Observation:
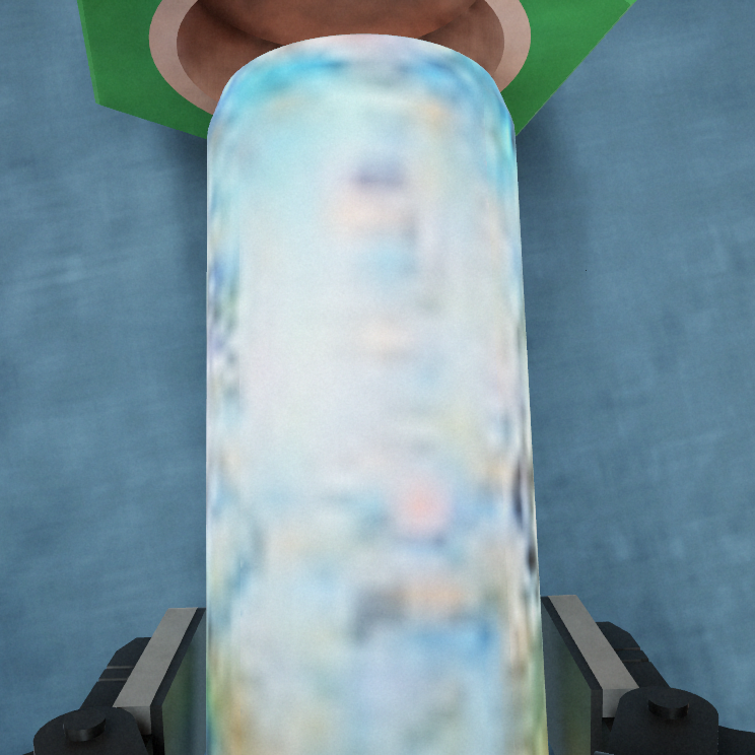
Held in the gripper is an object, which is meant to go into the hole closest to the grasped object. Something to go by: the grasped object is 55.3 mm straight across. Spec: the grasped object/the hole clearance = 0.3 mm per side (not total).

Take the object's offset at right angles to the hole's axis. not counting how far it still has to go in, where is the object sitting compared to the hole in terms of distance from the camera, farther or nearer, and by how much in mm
farther, 9.2 mm
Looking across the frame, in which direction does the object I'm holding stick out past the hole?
To the right.
